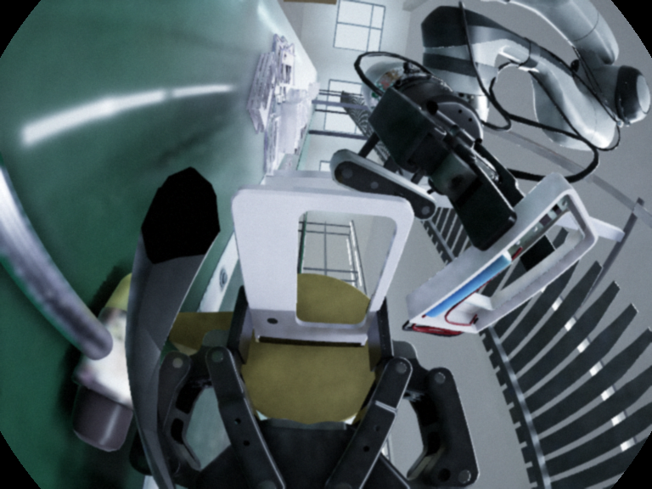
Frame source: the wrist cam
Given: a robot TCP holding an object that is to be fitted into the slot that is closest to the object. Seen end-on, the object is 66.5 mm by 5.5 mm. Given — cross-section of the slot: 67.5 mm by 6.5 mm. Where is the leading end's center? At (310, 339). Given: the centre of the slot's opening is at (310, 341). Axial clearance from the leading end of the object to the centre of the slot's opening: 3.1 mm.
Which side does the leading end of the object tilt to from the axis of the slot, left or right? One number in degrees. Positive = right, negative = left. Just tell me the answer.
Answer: 1.4
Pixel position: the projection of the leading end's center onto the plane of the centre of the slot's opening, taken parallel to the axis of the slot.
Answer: (309, 341)
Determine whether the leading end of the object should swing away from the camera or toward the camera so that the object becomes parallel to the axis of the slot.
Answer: away
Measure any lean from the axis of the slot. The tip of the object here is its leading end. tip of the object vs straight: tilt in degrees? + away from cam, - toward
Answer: -6.3°
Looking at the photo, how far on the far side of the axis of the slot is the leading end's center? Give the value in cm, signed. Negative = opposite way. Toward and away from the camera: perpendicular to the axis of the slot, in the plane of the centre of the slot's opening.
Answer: -0.02
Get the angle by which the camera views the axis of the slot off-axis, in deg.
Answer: 22.4 degrees
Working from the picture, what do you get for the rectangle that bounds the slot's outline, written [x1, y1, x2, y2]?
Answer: [255, 332, 364, 347]
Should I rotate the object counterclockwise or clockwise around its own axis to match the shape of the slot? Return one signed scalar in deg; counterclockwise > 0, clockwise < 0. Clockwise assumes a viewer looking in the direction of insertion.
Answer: 1.4
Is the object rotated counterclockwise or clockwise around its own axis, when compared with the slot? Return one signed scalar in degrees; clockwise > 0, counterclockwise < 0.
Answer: 1.4
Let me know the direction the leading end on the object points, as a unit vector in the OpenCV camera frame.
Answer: [-0.09, 0.77, 0.64]
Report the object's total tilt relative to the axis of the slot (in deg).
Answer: 6.4 degrees
